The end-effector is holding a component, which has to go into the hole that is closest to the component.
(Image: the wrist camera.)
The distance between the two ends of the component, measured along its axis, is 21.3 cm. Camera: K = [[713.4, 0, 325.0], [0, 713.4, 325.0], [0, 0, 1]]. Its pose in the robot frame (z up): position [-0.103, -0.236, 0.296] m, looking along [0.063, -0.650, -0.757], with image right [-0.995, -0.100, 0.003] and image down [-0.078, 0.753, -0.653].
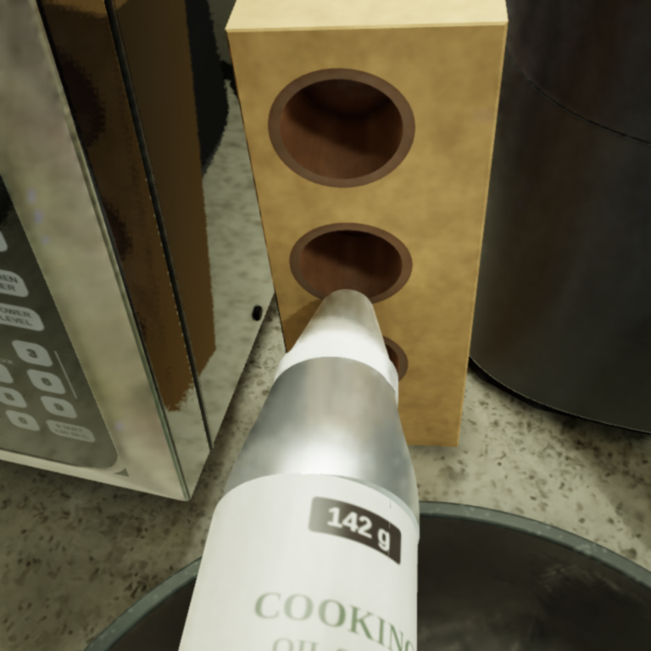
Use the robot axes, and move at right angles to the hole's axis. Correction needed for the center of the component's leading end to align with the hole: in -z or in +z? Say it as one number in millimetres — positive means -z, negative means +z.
-10
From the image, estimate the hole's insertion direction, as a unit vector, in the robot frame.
[0.00, -1.00, 0.00]
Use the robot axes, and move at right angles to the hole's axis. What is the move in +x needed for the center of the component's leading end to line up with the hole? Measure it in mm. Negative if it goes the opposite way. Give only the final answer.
0
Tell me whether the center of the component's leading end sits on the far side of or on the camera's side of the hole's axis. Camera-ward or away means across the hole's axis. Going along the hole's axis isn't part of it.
Far side
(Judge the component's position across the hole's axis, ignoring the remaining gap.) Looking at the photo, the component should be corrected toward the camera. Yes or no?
Yes
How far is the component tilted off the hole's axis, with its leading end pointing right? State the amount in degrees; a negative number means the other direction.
1
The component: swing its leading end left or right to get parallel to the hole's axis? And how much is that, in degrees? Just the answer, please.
Left, 1 degree
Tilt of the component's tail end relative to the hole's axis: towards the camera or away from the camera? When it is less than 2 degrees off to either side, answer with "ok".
Towards
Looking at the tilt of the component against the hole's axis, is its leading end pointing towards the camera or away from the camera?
Away
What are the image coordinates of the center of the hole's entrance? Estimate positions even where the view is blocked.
(350, 266)
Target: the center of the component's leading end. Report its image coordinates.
(347, 305)
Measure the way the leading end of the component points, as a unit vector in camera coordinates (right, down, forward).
[0.10, -0.66, 0.74]
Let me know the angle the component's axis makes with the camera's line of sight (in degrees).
40 degrees
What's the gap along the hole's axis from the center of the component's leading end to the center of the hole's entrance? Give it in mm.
9 mm
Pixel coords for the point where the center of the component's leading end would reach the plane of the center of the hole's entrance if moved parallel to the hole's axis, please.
(349, 286)
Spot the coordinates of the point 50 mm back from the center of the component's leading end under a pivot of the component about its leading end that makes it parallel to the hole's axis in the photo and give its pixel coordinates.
(335, 423)
